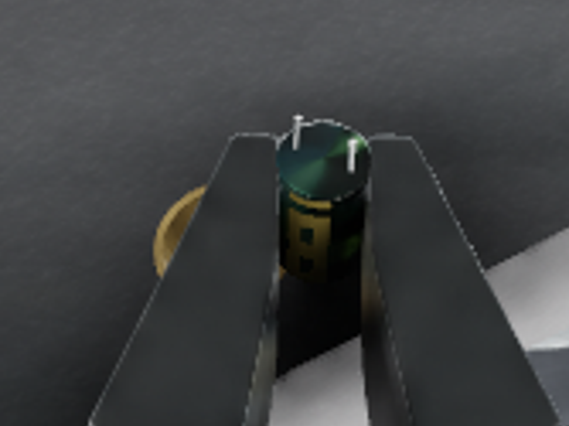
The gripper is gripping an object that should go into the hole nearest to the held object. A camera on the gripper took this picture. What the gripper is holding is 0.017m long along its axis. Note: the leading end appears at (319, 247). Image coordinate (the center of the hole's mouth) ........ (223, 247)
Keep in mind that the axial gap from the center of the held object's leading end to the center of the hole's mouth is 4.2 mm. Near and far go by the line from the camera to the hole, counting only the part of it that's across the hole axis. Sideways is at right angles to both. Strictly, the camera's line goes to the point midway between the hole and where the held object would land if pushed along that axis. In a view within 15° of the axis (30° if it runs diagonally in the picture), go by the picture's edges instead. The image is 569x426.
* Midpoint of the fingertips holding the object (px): (311, 171)
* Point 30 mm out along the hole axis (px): (156, 89)
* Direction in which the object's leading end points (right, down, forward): [-0.10, 0.57, 0.82]
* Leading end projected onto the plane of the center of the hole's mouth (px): (324, 266)
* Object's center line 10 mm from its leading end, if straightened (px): (304, 199)

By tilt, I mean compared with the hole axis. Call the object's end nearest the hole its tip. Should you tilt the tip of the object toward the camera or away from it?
away

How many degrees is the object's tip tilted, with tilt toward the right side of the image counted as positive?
-11°

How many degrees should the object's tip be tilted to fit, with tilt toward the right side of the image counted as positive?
11°

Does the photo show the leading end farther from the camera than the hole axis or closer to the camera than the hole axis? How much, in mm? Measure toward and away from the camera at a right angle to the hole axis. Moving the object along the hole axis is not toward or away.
5.3 mm closer

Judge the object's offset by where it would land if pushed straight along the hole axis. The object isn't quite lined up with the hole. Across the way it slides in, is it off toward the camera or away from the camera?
toward
